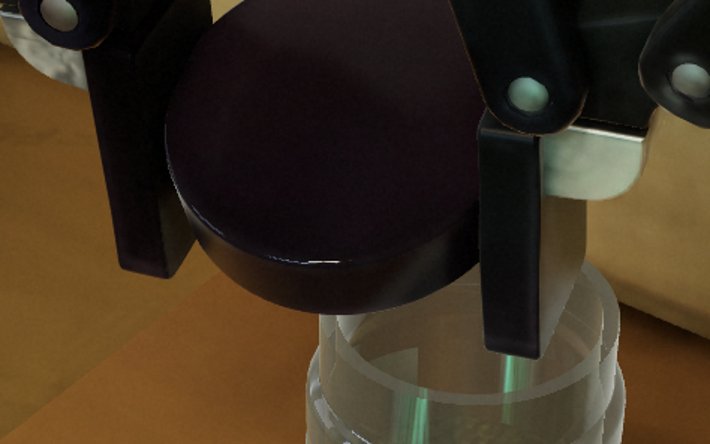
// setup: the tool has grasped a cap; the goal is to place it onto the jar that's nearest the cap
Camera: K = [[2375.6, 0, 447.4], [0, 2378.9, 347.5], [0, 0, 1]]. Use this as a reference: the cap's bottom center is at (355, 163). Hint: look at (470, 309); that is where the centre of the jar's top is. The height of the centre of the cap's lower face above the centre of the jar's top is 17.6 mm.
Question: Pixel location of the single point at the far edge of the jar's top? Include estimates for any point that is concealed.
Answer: (470, 221)
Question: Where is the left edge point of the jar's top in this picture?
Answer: (318, 304)
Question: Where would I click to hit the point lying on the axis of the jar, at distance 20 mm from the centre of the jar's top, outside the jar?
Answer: (476, 179)
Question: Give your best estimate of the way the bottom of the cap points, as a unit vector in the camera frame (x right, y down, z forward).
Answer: [0.12, 0.48, 0.87]
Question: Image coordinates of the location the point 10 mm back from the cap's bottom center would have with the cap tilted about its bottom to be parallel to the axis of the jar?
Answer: (356, 94)
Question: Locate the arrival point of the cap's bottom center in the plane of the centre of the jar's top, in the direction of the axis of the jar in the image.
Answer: (354, 276)
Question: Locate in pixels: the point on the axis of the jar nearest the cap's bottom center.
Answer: (475, 195)
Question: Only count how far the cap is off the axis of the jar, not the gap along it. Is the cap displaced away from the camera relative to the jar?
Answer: Yes
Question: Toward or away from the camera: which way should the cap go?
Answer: Toward the camera
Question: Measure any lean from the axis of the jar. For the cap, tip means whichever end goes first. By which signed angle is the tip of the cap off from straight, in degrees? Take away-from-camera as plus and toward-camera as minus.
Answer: +23°
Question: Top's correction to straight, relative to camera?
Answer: 23° away from the camera.
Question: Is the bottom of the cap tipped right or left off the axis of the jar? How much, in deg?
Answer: right, 9°
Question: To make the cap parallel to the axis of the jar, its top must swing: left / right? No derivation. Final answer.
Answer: right
